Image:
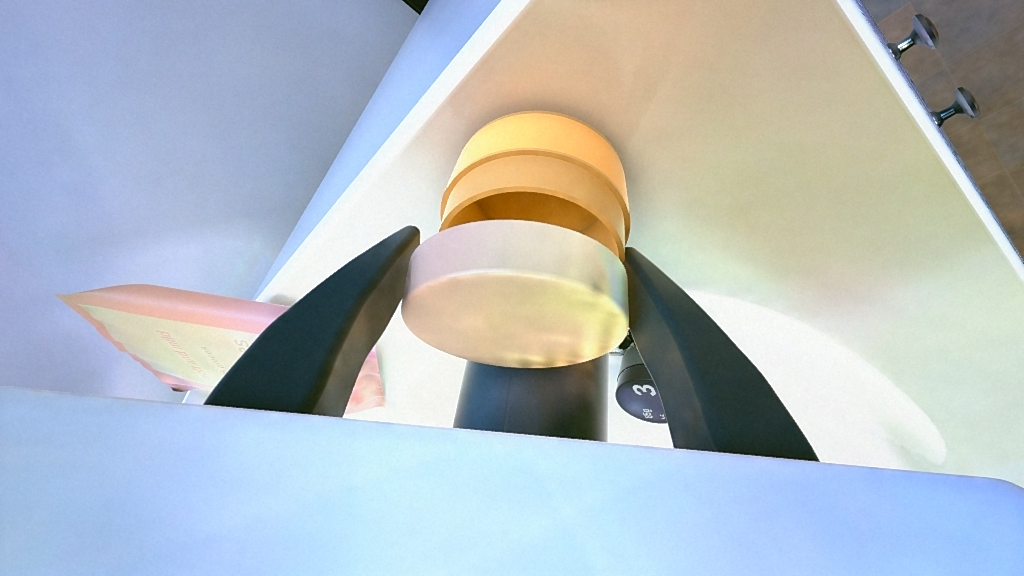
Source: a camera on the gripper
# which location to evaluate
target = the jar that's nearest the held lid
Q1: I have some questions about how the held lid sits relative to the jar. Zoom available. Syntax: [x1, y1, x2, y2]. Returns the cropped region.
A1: [280, 90, 700, 510]
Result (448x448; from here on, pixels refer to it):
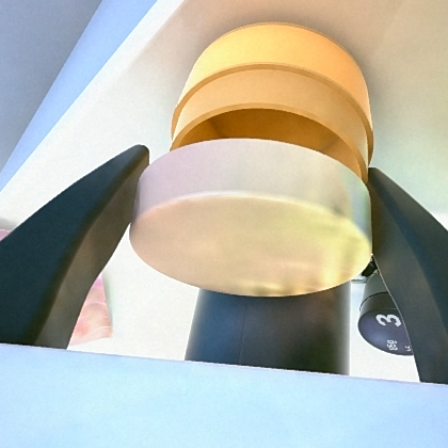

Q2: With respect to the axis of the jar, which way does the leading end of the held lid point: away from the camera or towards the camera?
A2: towards

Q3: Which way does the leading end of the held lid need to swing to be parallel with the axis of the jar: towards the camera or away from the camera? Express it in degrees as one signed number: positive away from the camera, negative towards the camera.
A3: 10

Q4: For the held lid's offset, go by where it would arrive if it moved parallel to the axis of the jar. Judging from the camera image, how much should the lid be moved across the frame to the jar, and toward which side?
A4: 2.9 mm toward the right

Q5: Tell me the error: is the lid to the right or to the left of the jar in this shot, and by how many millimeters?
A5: To the left, 2.9 millimeters

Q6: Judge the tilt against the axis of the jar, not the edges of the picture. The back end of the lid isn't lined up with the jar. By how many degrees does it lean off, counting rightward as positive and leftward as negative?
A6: +4°

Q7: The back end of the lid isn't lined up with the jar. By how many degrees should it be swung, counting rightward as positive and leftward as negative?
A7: -4°
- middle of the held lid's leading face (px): (253, 205)
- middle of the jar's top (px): (265, 180)
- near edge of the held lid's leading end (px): (263, 138)
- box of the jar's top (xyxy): [167, 102, 367, 239]
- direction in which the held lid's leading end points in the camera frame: [0.07, -0.88, 0.47]
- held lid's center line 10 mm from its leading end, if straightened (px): (249, 230)
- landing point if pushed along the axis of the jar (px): (257, 178)
